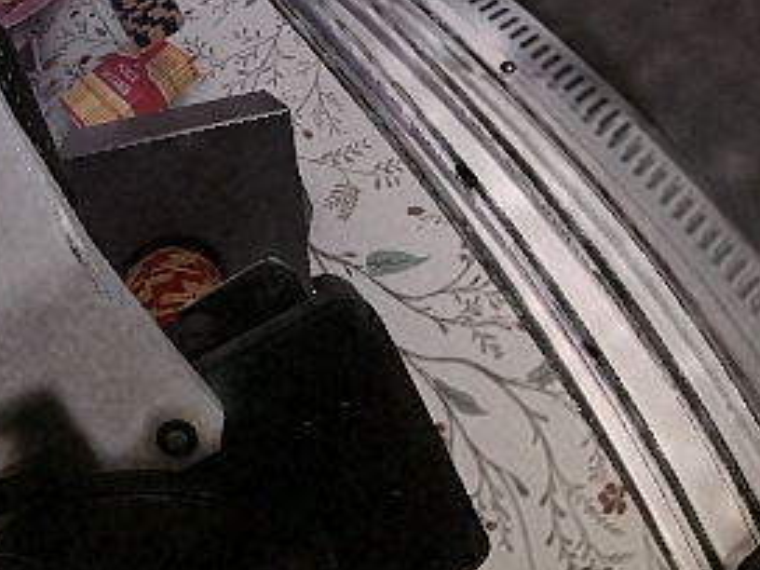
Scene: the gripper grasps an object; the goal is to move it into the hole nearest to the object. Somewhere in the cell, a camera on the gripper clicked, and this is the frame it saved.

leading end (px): [173, 294]
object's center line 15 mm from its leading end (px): [175, 311]
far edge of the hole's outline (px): [182, 331]
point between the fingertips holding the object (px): [179, 356]
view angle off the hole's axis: 30 degrees
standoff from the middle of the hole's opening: 7.4 mm
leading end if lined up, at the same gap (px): [175, 295]
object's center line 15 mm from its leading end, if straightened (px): [177, 314]
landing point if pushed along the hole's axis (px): [172, 285]
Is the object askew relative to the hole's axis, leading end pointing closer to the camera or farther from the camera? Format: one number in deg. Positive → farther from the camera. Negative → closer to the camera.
5
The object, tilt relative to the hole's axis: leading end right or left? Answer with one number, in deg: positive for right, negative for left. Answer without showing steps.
2
